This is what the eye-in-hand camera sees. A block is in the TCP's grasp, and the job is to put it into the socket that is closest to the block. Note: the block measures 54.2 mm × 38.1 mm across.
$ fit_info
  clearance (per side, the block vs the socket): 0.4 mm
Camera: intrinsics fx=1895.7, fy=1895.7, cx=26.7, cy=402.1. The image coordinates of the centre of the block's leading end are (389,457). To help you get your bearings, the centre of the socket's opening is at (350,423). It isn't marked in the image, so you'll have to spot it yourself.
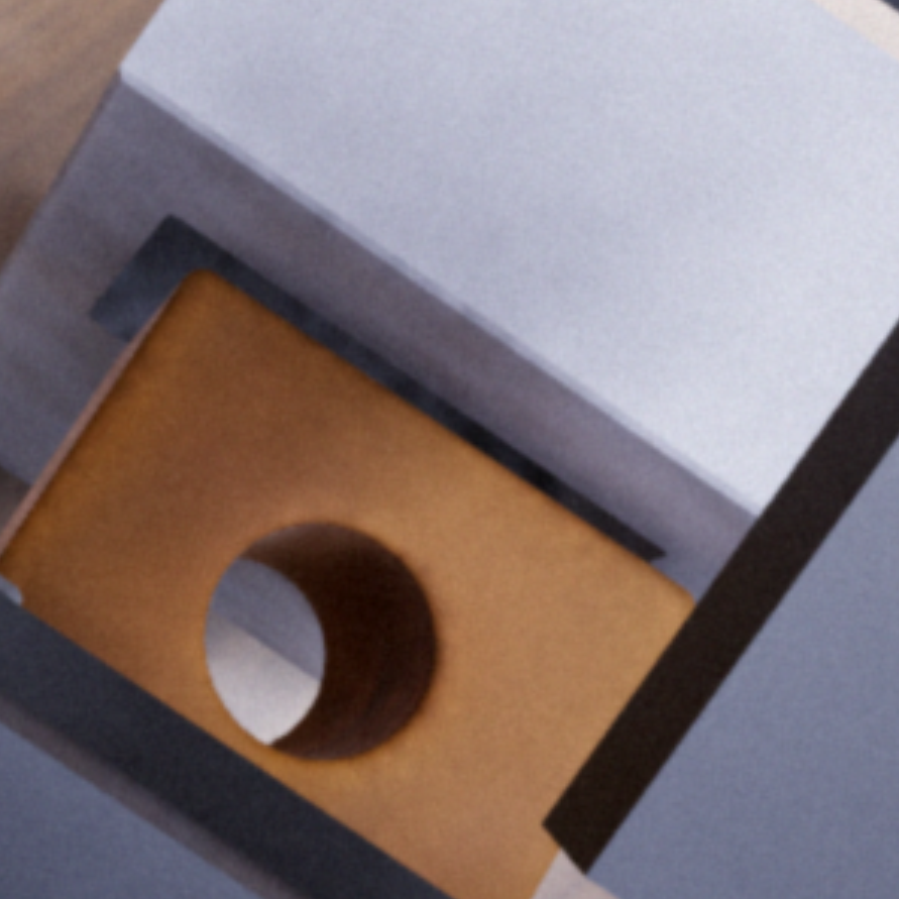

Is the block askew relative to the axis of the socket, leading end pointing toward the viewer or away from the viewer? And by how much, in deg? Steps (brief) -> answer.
Leading end at (389,457)
20 mm back along its center line: (283,627)
If it were straight, that would be at (286,627)
The difference has a component of 2.8 px away from the viewer
At about 2.37 px/mm, that's 2.8 / 2.37 = 1.2 mm
Its back end leans asin(1.2 / 20) = 3° that way, so its leading end points toward the viewer
Answer: 3 deg toward
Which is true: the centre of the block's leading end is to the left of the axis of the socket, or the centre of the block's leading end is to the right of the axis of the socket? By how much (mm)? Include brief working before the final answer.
Leading end at (389,457), socket at (350,423)
Gap along the axis ≈ 1.7 mm
Pushed straight in, it lands at (398,442)
Its miss has a component of 50.7 px to the right
Scale that way ≈ 10.23 px/mm
Offset = 50.7 / 10.23 = 5.0 mm
Answer: 5.0 mm right
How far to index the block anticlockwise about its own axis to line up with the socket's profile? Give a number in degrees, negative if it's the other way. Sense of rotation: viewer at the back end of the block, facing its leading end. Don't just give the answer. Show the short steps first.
Across its leading end, its midline runs from (161,303) to (618,611)
Matched to the socket, that would run from (162,301) to (614,611)
So it's rolled about 2° anticlockwise
Answer: -2
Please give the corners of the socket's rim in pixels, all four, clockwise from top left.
(169,211), (671,555), (497,596), (85,315)
